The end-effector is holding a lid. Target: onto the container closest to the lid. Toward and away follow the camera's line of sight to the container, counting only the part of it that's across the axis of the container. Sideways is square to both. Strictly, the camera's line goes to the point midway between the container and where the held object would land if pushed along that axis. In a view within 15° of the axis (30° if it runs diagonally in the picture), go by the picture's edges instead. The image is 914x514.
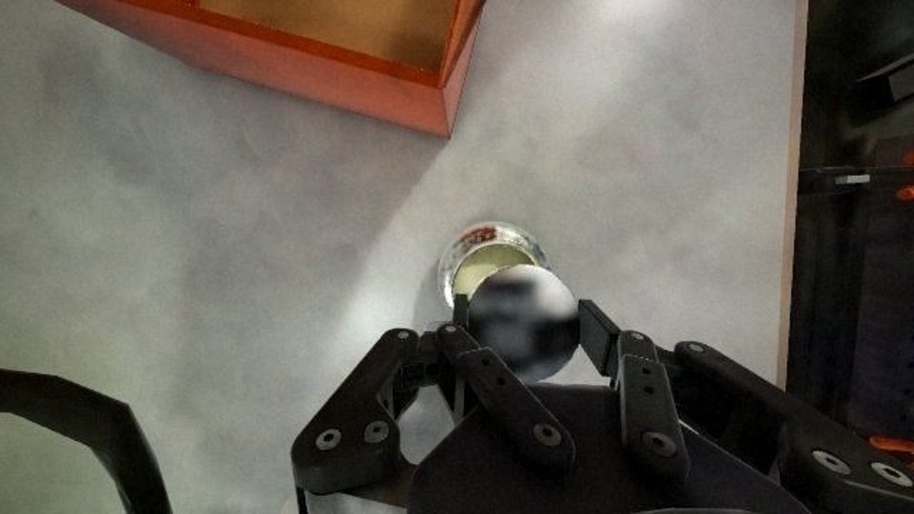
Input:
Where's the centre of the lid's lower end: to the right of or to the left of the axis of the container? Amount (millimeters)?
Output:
right, 2.9 mm
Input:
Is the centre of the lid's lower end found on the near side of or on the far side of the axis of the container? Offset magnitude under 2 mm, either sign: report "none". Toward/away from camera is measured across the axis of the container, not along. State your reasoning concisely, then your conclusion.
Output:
Leading end at (518, 319), container at (499, 291)
Gap along the axis ≈ 11.4 mm
Pushed straight on, it lands at (515, 312)
Its miss has a component of 25.5 px to the far side
Scale that way ≈ 1.57 px/mm
Offset = 25.5 / 1.57 = 16.2 mm
Answer: far side
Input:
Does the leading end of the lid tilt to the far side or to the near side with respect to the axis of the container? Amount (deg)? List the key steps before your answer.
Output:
Leading end at (518, 319)
10 mm back along its center line: (522, 322)
If it were straight, that would be at (522, 326)
The difference has a component of 3.9 px to the near side
At about 1.74 px/mm, that's 3.9 / 1.74 = 2.2 mm
Its back end leans asin(2.2 / 10) = 13° that way, so its leading end points to the far side
Answer: far side, 13 degrees
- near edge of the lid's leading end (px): (493, 270)
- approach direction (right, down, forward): [0.01, -0.17, 0.99]
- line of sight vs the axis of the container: 18 degrees
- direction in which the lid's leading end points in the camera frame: [0.02, 0.07, 1.00]
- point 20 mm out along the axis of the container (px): (504, 302)
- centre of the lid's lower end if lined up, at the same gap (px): (502, 297)
